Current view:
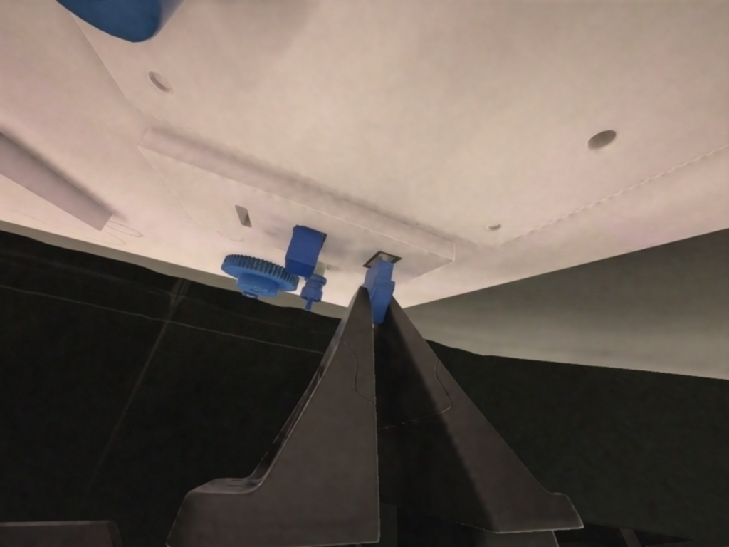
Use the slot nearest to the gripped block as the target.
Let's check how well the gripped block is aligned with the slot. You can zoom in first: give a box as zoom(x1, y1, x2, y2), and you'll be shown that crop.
zoom(310, 240, 410, 340)
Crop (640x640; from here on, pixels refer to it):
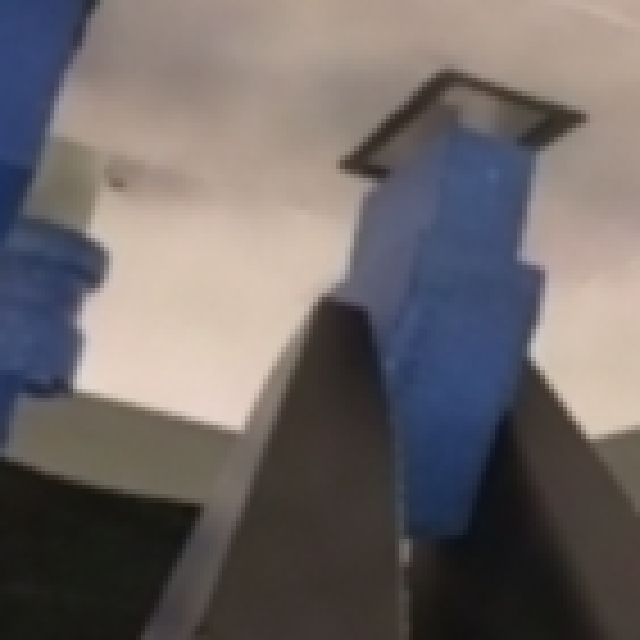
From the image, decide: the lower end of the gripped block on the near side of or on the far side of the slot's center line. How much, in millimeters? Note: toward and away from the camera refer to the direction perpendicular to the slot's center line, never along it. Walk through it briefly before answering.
Leading end at (443, 175), slot at (451, 144)
Gap along the axis ≈ 4.4 mm
Pushed straight in, it lands at (452, 122)
Its miss has a component of 22.1 px to the near side
Scale that way ≈ 5.21 px/mm
Offset = 22.1 / 5.21 = 4.2 mm
So: 4.2 mm to the near side
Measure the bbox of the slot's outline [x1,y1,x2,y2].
[356, 82, 560, 196]
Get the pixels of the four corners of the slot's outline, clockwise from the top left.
(356, 168), (455, 82), (560, 117), (447, 196)
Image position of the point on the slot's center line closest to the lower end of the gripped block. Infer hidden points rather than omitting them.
(442, 195)
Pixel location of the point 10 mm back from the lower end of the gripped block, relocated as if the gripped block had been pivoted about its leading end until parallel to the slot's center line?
(421, 300)
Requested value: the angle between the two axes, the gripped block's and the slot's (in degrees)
1
